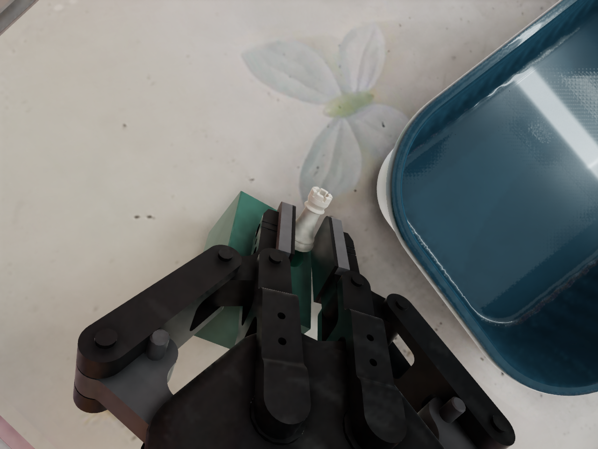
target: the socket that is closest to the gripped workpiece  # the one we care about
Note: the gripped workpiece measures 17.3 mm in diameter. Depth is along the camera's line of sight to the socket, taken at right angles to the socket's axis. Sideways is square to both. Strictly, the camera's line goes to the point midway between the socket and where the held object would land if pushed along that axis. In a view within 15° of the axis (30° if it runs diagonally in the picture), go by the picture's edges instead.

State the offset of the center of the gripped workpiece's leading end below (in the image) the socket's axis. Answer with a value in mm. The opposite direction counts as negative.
-0.4

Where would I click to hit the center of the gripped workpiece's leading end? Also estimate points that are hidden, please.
(295, 241)

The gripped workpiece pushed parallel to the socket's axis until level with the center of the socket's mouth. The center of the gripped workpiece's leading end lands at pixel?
(289, 247)

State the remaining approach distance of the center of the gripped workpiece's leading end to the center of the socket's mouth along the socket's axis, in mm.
5.4 mm

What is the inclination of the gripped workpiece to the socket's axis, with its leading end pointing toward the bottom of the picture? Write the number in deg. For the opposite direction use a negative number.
14

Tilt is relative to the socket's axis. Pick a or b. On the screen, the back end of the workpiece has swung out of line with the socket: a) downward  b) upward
b

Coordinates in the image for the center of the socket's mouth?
(288, 250)

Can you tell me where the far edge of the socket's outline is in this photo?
(296, 242)

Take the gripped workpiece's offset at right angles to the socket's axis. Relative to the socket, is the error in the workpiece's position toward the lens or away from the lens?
Away from the lens

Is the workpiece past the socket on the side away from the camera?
Yes

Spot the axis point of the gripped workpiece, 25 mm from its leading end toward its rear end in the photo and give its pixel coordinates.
(318, 199)
